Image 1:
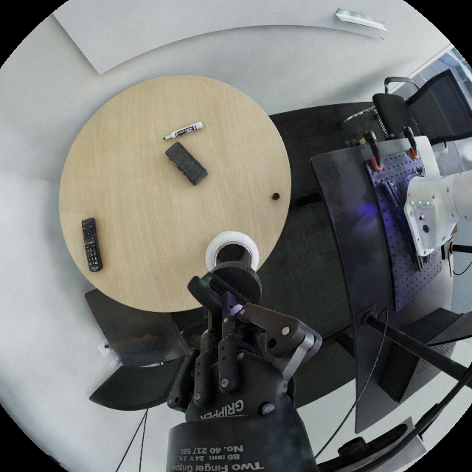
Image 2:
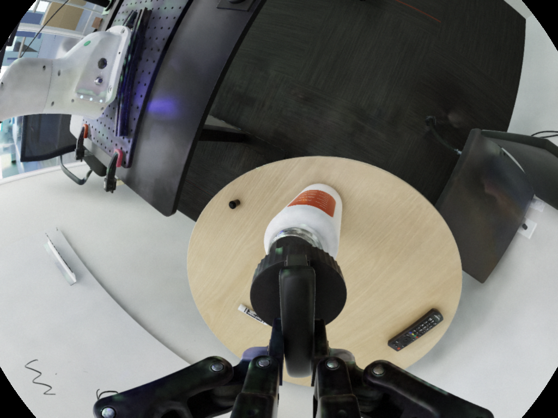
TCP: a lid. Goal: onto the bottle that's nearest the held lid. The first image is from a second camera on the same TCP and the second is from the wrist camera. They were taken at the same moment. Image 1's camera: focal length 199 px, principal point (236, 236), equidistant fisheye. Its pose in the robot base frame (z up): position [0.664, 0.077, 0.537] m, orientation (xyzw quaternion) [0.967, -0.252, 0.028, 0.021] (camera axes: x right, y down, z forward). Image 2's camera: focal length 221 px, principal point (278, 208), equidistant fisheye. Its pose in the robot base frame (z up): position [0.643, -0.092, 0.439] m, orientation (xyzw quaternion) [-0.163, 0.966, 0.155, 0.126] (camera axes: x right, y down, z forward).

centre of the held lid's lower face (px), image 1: (233, 286)
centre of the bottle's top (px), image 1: (233, 261)
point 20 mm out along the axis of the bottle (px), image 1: (234, 263)
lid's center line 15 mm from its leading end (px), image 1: (231, 292)
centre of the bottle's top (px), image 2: (292, 259)
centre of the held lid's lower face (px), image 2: (297, 283)
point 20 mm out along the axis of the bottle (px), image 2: (287, 269)
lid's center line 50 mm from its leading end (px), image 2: (298, 330)
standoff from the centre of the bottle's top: 59.7 mm
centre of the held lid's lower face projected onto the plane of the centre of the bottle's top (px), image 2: (310, 250)
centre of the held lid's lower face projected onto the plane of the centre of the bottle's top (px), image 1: (231, 276)
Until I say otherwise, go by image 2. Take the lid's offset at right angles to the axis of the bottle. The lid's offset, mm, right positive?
13.1 mm
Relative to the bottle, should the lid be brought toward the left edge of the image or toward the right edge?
It should be brought toward the left edge.
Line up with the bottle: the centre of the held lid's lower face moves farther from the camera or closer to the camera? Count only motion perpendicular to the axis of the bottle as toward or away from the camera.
farther
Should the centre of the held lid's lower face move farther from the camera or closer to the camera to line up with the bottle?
farther
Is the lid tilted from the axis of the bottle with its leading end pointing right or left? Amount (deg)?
left, 12.6°
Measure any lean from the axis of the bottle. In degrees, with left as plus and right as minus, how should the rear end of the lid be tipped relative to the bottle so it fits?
+12.6°
